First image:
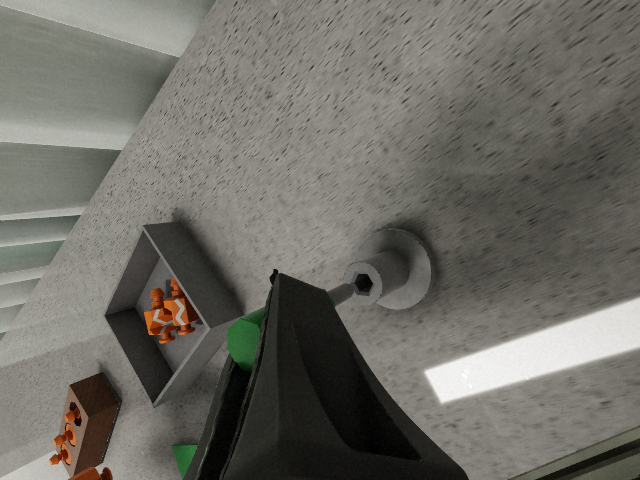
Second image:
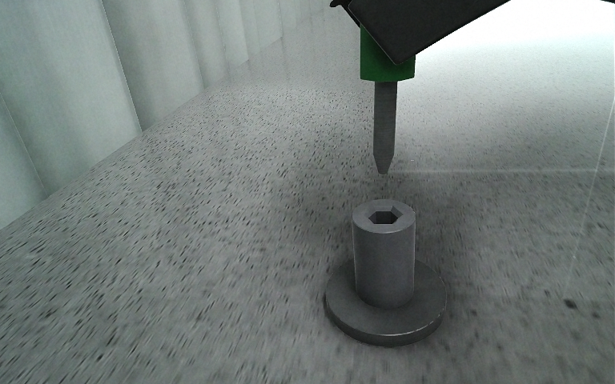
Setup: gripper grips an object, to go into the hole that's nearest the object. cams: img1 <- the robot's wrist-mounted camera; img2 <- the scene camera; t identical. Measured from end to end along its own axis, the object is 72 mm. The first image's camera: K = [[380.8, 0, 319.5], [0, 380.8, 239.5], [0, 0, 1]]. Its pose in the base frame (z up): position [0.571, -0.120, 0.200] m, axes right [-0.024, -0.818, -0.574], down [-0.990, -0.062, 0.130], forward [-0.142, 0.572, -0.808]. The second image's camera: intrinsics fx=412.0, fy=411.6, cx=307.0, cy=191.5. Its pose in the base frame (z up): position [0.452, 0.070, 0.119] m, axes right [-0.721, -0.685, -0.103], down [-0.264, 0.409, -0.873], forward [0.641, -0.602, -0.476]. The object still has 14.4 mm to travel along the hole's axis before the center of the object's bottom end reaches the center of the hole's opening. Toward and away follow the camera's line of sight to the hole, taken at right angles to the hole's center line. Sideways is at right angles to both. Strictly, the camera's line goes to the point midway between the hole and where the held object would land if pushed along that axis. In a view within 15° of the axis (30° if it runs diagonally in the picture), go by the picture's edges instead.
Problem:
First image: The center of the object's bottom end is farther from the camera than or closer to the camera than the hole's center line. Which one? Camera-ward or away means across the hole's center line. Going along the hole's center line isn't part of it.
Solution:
closer

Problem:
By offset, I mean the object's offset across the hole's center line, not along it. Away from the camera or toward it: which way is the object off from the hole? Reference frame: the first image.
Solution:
toward

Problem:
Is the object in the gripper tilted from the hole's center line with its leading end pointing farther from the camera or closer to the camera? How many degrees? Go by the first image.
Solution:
4° farther

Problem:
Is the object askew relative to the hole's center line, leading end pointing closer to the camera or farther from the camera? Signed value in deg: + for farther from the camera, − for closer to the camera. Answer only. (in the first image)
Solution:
4

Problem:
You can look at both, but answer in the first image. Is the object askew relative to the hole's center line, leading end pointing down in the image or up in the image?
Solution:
up

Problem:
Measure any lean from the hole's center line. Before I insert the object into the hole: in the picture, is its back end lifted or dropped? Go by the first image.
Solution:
Dropped
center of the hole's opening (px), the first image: (362, 283)
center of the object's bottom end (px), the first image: (352, 287)
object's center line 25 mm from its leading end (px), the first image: (325, 302)
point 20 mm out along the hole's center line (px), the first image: (340, 293)
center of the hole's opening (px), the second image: (383, 214)
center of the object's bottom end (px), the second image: (382, 173)
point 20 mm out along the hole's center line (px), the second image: (382, 162)
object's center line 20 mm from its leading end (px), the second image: (384, 115)
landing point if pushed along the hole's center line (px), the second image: (383, 209)
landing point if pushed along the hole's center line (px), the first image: (367, 280)
